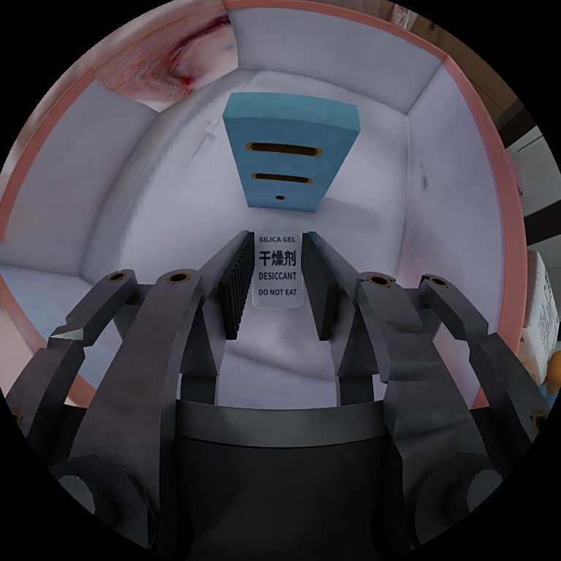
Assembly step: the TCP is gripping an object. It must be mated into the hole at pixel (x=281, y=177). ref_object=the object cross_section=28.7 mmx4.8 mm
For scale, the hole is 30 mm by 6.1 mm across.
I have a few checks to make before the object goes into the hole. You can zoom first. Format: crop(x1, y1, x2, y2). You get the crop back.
crop(190, 170, 370, 350)
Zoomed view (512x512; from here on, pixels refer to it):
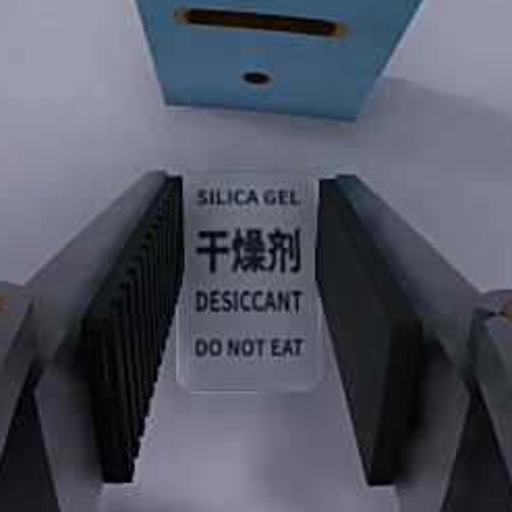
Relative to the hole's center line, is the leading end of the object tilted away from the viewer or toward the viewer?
away
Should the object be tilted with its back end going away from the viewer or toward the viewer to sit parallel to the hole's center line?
away
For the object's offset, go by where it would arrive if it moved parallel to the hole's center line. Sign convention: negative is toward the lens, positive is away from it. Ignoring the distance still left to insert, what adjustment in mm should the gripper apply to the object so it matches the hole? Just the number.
-16.8
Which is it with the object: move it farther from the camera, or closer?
Move it closer to the camera, 16.8 mm.
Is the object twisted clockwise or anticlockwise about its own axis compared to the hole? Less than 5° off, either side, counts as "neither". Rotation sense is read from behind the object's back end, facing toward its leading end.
neither
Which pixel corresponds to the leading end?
(248, 170)
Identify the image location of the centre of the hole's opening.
(260, 21)
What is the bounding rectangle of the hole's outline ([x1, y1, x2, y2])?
[183, 9, 337, 35]
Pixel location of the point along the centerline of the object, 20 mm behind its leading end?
(248, 265)
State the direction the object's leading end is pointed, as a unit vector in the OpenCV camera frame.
[-0.01, -0.99, 0.12]
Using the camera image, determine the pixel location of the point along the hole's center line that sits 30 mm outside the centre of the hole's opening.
(246, 165)
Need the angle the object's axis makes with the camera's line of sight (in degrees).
69
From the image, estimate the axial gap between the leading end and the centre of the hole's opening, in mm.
26.0
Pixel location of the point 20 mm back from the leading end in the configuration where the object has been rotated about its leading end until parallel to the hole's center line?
(239, 265)
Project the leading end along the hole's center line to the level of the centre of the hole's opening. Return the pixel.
(259, 60)
